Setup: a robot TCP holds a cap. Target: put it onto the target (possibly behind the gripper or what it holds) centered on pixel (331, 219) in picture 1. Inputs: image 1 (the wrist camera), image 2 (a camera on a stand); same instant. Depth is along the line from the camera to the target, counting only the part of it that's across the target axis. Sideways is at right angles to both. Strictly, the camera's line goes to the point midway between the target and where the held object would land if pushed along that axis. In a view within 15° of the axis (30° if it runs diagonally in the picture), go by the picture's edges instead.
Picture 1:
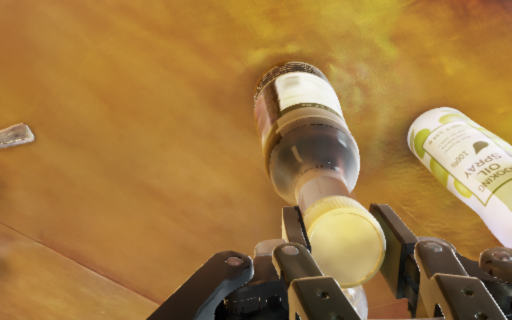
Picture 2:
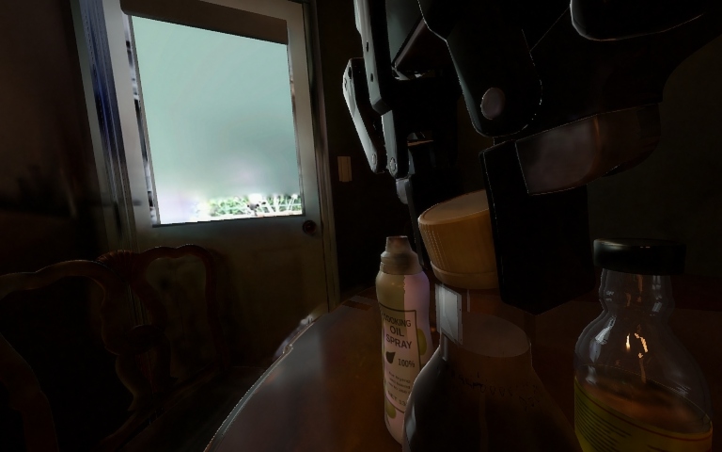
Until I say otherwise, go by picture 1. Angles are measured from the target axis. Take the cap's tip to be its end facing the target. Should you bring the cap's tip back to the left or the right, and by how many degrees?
The right, 5°
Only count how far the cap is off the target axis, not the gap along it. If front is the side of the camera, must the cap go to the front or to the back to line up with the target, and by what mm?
To the front, 3 mm.
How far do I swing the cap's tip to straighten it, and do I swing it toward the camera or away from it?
18°, toward the camera
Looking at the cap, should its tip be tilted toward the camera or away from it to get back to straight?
toward
